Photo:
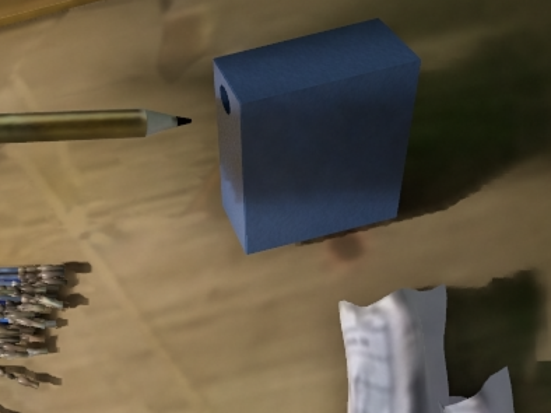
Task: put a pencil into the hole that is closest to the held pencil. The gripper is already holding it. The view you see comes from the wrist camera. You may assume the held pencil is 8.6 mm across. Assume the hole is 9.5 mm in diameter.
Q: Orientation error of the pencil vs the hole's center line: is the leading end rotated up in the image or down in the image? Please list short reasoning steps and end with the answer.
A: Leading end at (192, 120)
50 mm back along its center line: (22, 127)
If it were straight, that would be at (27, 161)
The difference has a component of 34.0 px up in the image
At about 3.46 px/mm, that's 34.0 / 3.46 = 9.8 mm
Its tail end leans asin(9.8 / 50) = 11° that way, so its leading end points down in the image
Answer: down
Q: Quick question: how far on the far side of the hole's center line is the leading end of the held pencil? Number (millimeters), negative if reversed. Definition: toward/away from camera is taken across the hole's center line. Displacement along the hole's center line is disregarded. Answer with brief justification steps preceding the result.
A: Leading end at (192, 120), hole at (225, 99)
Gap along the axis ≈ 12.0 mm
Pushed straight in, it lands at (231, 111)
Its miss has a component of 3.5 px closer to the camera
Scale that way ≈ 0.79 px/mm
Offset = 3.5 / 0.79 = 4.4 mm
Answer: -4.4
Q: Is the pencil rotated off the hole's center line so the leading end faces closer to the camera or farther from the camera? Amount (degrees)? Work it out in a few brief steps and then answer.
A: If it were straight, the pencil would be seen about 80° from end-on
It's seen about 74° from end-on
Its tail end leans 80 - 74 = 6° closer to the camera, so its leading end points farther from the camera
Answer: 6° farther
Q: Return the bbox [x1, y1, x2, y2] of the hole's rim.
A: [219, 84, 230, 114]
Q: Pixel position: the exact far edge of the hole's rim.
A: (221, 100)
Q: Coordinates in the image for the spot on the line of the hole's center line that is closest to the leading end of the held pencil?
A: (186, 109)
